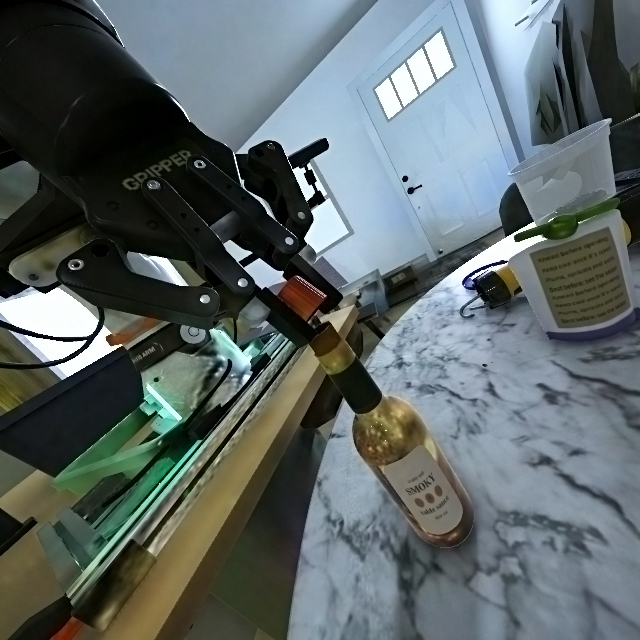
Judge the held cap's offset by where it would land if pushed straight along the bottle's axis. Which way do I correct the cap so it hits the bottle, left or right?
left
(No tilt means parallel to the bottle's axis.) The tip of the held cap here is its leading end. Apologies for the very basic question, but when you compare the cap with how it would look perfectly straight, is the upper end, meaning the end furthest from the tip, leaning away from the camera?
Yes
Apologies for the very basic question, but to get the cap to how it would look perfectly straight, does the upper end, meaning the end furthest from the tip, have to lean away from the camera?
No
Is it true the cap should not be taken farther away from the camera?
No
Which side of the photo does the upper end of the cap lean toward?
The left.
